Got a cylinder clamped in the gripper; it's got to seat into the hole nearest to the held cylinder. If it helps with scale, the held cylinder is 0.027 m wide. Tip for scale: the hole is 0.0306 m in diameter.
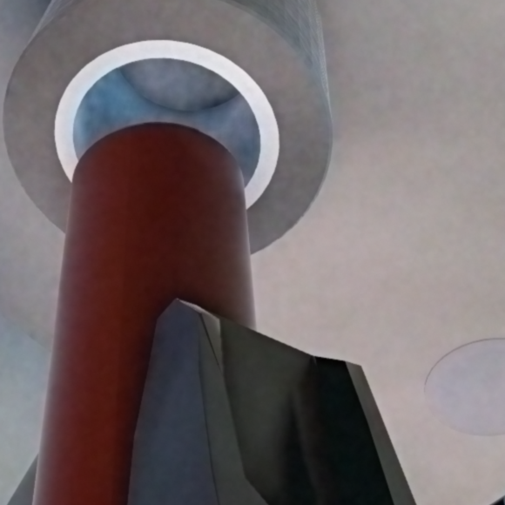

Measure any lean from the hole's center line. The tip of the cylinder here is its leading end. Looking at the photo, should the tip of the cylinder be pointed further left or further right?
It should be pointed further right.

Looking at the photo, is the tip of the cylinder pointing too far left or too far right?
It's pointing too far left.

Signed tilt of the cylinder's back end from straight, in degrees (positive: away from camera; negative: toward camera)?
+8°

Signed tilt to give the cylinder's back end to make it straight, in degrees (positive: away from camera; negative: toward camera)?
-8°

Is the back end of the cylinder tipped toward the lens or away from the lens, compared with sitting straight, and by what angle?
Away from the lens, 8°

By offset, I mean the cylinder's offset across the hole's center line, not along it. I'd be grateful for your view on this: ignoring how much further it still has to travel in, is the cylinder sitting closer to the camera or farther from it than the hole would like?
farther

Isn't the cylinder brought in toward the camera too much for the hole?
No
